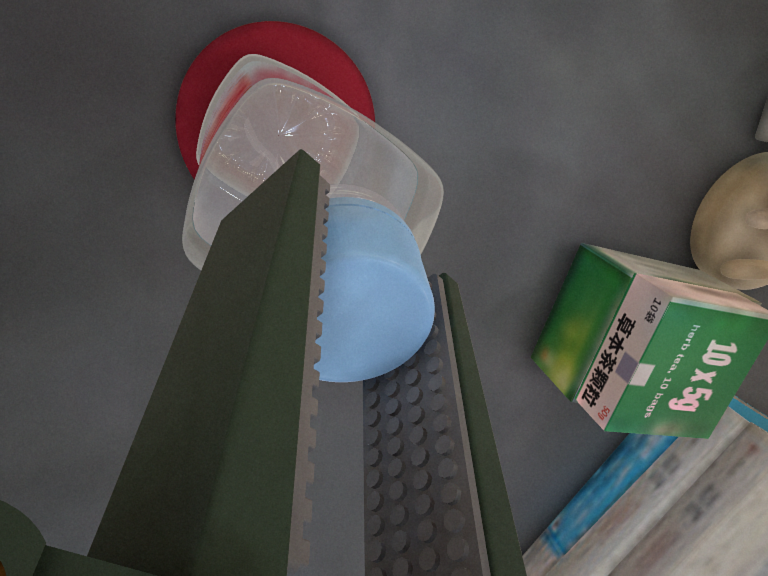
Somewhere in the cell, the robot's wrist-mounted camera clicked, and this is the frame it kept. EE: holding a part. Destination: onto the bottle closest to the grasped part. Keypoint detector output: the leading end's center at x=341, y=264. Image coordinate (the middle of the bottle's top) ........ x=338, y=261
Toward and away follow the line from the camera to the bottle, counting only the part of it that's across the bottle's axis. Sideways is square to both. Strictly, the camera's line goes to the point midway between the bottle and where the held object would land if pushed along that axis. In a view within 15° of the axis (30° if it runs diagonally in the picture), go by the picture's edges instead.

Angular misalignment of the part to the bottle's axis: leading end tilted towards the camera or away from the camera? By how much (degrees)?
9 degrees towards
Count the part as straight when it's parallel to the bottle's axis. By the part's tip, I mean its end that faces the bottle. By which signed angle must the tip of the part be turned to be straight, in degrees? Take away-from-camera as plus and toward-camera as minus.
+9°
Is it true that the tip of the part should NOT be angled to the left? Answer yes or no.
no
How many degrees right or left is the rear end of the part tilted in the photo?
10° left.
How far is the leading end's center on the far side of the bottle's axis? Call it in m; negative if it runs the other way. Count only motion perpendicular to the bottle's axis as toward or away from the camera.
-0.0025
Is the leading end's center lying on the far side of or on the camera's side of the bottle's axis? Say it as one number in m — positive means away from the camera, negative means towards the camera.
-0.0025
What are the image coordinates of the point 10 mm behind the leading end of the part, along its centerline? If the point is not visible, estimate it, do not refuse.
x=346, y=295
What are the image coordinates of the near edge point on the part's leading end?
x=309, y=202
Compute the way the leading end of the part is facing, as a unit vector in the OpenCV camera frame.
[-0.15, -0.61, 0.78]
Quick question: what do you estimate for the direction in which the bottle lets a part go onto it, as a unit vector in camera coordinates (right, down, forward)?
[-0.25, -0.42, 0.87]
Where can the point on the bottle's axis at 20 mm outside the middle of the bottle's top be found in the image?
x=358, y=302
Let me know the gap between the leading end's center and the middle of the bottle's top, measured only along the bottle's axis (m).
0.0073
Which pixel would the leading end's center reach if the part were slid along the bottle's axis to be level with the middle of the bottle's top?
x=335, y=251
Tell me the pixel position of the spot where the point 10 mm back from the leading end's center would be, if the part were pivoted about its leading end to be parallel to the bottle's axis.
x=351, y=285
